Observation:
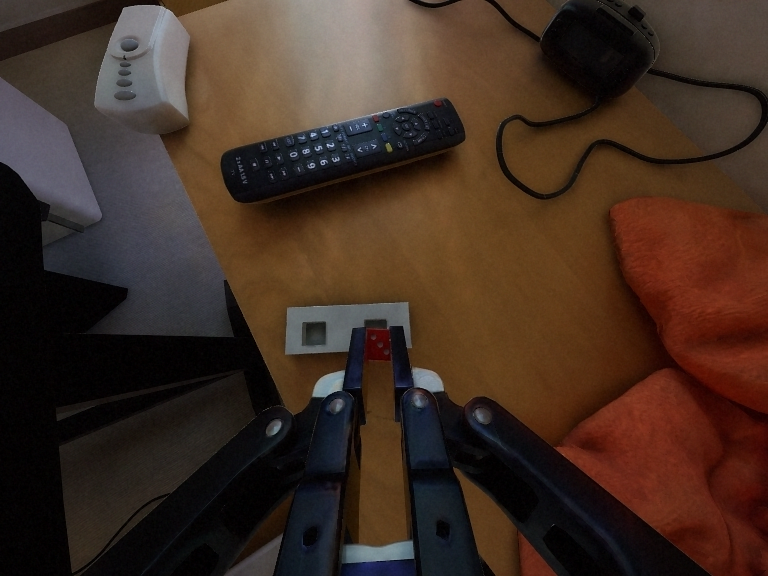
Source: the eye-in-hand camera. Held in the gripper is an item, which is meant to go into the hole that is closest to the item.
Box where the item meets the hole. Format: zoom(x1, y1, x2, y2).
zoom(340, 290, 440, 390)
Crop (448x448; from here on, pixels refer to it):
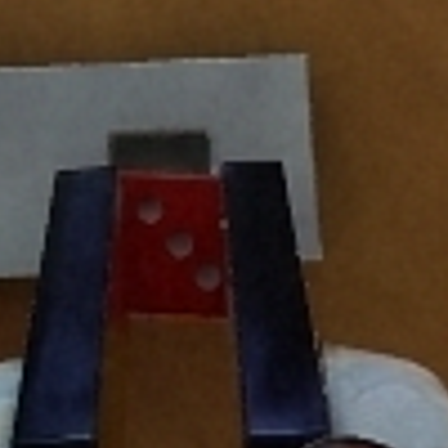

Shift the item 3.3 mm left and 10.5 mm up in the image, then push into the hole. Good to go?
Not yet. Tilt the item's back end 3° right and 9° down in the image, pivoting on its lower end. Roll it 6° counterclockwise, as seen from its back end. Then make that move, and push it straight in.

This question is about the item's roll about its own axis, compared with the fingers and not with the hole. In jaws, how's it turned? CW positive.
+6°

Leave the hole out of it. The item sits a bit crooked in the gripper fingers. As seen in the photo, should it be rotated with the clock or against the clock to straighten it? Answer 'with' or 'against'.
against
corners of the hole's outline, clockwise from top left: (106, 130), (210, 125), (216, 232), (109, 238)
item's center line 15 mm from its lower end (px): (178, 242)
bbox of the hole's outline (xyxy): [106, 125, 216, 238]
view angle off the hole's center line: 2°
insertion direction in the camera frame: [-0.03, 0.22, 0.98]
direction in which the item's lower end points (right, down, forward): [0.02, 0.36, 0.93]

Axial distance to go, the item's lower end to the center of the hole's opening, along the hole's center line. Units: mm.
Unclear from nearly end-on: about 28 to 45 mm. A side view would help.
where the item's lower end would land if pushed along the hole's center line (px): (180, 247)
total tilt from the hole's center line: 9°
